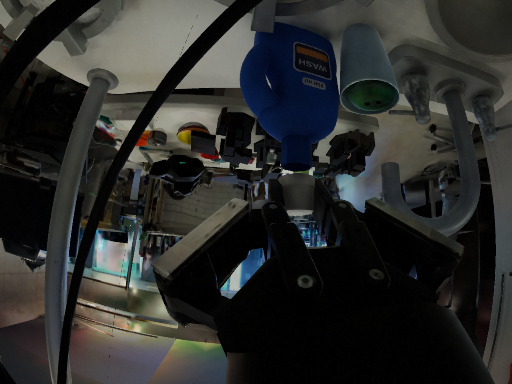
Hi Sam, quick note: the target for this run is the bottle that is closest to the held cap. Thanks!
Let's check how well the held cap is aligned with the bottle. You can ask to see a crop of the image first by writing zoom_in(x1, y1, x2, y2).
zoom_in(260, 130, 360, 230)
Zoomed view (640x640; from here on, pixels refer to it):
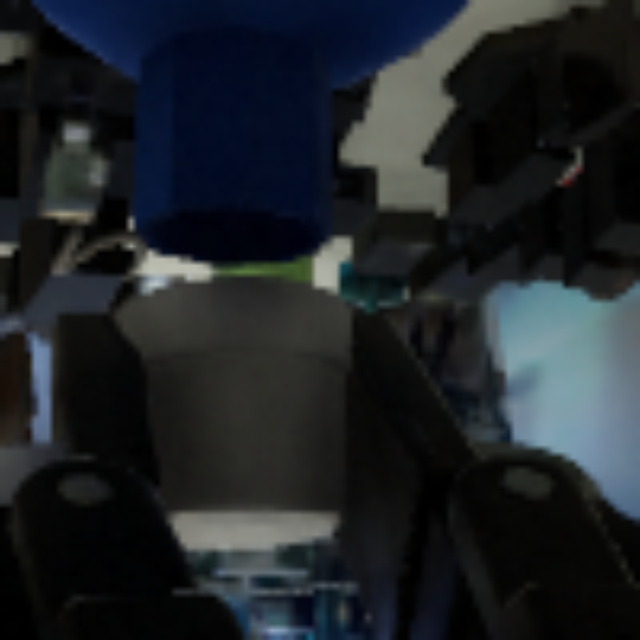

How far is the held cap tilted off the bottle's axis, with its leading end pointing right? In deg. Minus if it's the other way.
-4

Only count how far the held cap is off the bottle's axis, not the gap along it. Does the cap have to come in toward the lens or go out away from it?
in

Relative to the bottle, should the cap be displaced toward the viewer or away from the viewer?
Toward the viewer

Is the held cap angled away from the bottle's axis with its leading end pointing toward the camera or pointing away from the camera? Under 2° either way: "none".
away

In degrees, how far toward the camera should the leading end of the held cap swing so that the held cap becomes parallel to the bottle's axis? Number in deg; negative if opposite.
3

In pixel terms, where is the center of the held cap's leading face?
(230, 318)

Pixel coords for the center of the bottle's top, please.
(232, 236)

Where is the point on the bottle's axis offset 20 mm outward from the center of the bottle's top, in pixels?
(226, 430)

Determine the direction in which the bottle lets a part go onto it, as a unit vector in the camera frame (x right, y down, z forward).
[0.07, -0.97, 0.23]

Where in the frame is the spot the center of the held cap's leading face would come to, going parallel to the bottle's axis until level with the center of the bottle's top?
(231, 268)
